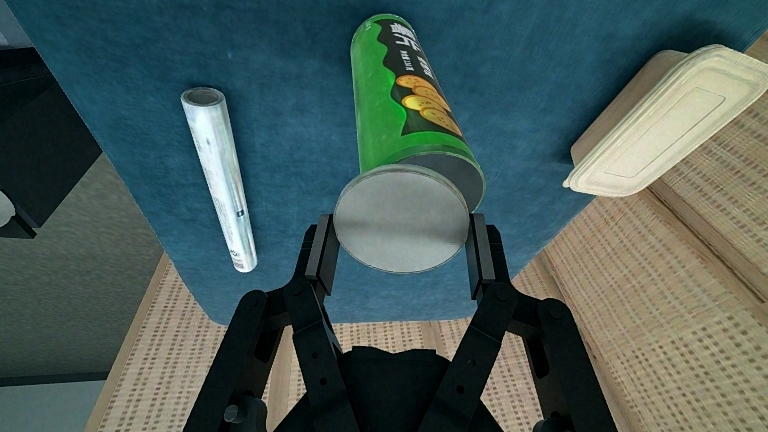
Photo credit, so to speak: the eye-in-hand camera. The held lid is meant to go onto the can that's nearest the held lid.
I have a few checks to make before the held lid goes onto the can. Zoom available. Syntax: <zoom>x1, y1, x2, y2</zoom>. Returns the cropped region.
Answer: <zoom>240, 20, 580, 360</zoom>
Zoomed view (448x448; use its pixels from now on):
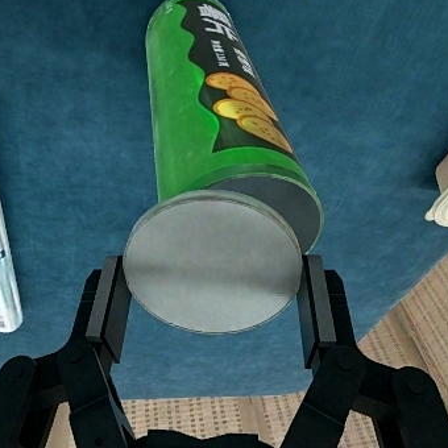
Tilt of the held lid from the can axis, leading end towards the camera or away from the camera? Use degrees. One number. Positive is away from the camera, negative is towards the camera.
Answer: 13
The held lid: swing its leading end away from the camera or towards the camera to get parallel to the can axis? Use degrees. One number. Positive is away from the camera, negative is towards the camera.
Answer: -13
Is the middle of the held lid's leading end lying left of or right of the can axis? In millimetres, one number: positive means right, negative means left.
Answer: -14.4
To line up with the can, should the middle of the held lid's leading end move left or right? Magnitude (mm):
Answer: Right, 14.4 mm
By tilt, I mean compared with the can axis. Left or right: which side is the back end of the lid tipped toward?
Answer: Left
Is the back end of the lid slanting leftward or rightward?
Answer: It slants leftward.
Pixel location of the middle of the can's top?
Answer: x=242, y=239
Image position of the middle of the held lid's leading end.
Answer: x=211, y=265
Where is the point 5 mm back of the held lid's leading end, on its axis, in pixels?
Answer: x=211, y=273
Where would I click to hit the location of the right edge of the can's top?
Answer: x=324, y=221
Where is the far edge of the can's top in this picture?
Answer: x=250, y=285
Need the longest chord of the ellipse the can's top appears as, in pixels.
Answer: 167 px
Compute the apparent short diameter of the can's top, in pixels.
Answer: 110 px
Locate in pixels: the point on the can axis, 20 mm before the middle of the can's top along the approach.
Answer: x=252, y=277
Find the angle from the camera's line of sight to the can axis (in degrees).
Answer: 49°
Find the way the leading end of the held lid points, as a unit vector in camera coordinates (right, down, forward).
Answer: [0.08, -0.63, 0.77]
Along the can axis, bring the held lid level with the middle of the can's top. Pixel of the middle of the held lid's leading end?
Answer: x=208, y=248
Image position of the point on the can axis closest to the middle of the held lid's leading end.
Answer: x=246, y=256
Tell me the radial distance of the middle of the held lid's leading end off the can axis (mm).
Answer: 14.4 mm
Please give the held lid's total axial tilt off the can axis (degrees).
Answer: 15°
